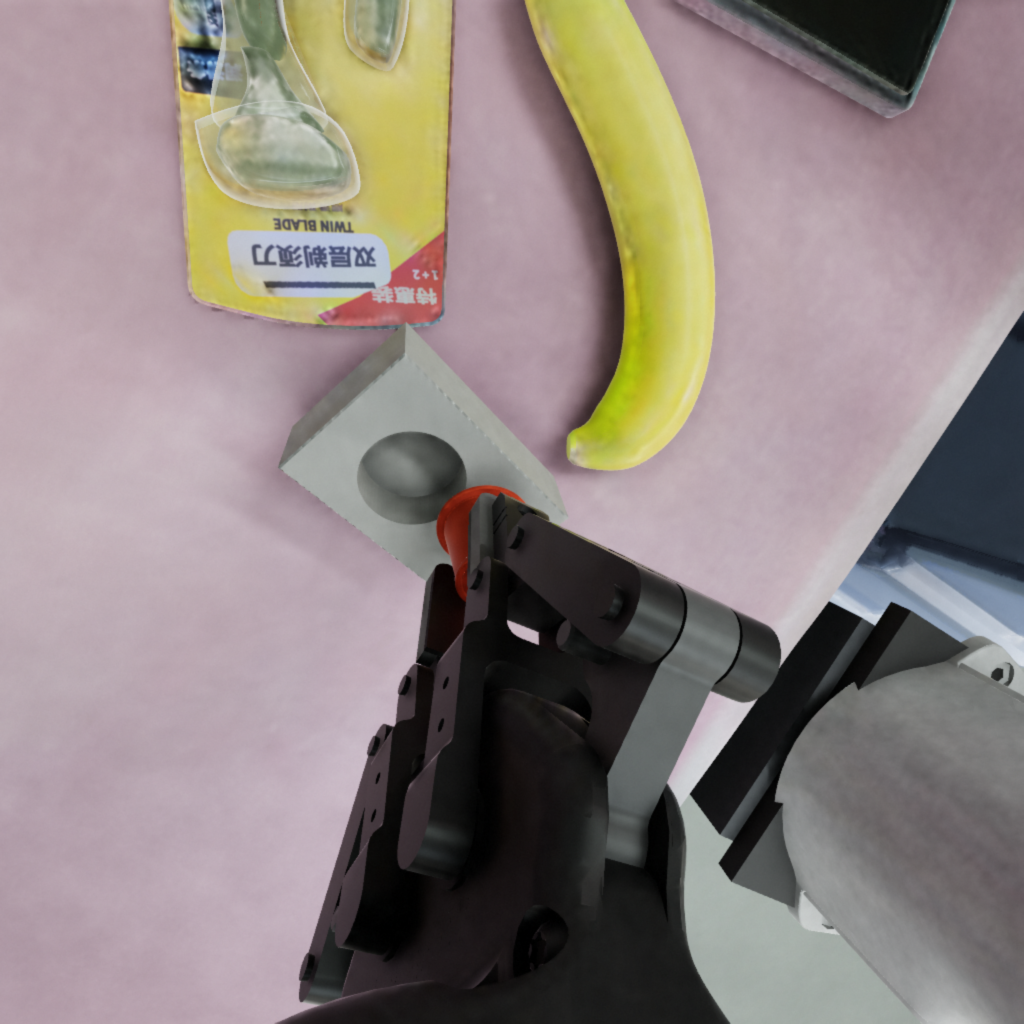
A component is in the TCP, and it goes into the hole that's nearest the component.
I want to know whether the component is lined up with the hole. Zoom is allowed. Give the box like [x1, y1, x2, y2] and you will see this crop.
[290, 300, 670, 680]
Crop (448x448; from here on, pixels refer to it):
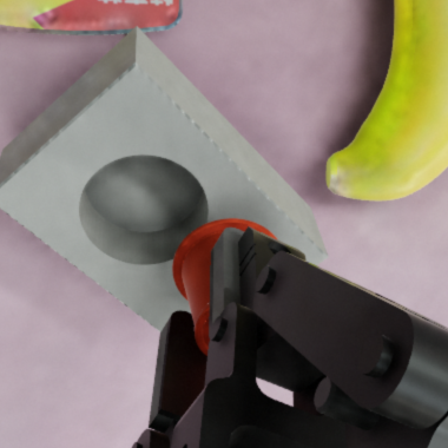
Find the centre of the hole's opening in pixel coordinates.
(144, 212)
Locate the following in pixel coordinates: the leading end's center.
(229, 265)
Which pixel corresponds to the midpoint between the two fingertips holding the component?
(228, 308)
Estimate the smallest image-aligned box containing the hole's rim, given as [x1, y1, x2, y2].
[79, 154, 208, 264]
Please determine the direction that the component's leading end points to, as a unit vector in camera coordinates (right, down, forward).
[-0.12, -0.55, 0.82]
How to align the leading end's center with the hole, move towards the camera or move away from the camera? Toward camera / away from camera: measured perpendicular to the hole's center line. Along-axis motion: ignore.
towards
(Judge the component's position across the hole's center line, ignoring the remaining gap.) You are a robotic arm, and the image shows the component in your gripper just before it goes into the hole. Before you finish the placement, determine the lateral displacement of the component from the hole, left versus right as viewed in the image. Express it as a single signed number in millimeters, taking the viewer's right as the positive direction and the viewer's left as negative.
+21.7 mm
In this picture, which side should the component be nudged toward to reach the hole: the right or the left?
It should be nudged toward the left.
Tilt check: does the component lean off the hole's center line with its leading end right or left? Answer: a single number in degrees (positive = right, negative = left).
1
